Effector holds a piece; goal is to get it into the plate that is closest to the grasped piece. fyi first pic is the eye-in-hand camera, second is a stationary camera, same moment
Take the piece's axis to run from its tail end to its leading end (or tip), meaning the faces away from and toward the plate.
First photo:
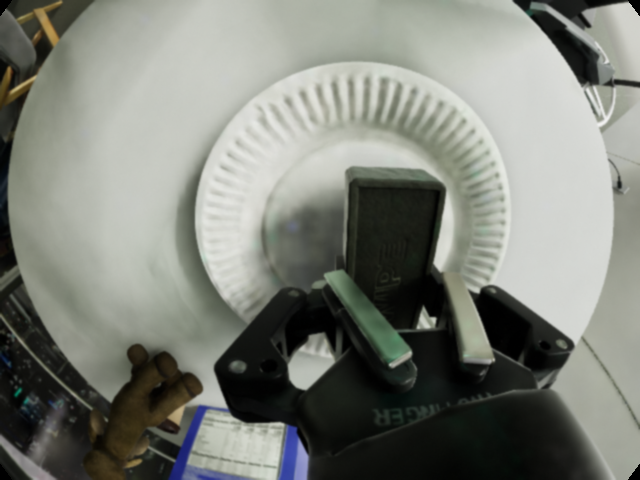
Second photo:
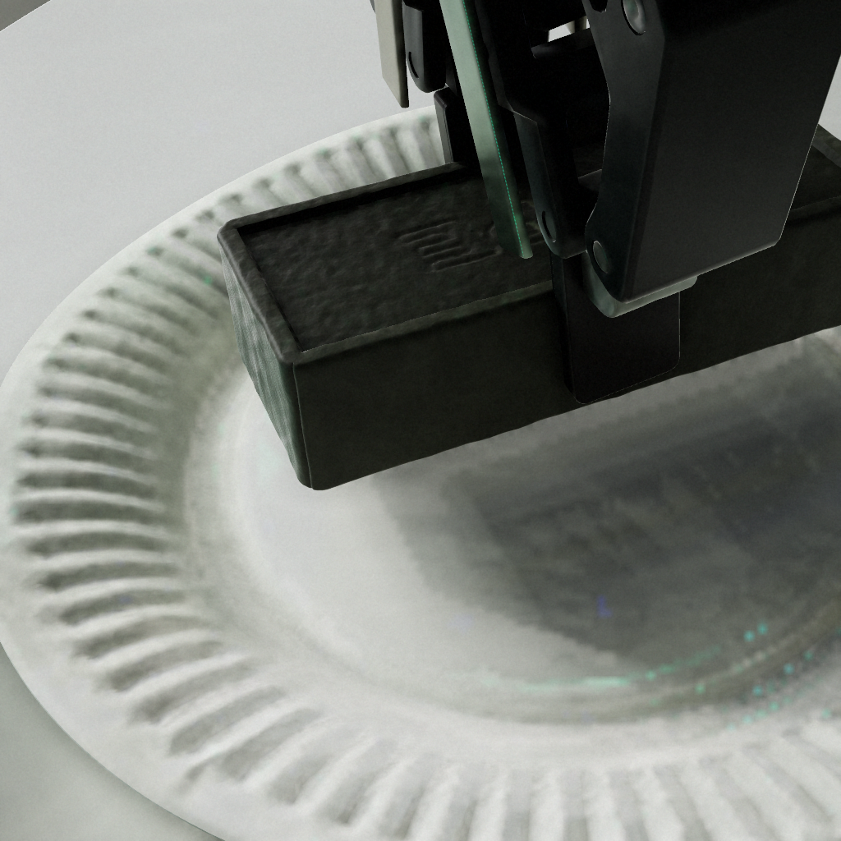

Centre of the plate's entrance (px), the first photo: (368, 246)
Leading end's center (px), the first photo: (379, 261)
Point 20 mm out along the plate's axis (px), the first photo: (372, 262)
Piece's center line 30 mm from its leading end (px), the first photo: (387, 289)
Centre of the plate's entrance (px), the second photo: (533, 383)
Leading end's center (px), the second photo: (552, 331)
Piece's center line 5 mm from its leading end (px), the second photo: (553, 312)
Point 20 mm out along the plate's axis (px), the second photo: (534, 307)
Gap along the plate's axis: 6.2 mm
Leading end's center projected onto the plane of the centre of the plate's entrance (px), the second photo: (552, 353)
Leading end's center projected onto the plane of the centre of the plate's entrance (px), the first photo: (378, 257)
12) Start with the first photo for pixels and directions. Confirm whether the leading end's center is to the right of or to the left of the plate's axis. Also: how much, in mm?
Right, 4.1 mm
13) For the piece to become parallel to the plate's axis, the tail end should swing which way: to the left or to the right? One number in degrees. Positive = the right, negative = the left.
-0.1
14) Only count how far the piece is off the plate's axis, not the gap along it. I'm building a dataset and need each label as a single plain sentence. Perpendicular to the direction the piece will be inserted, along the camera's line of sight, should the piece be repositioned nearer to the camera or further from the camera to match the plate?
It should be repositioned nearer to the camera.
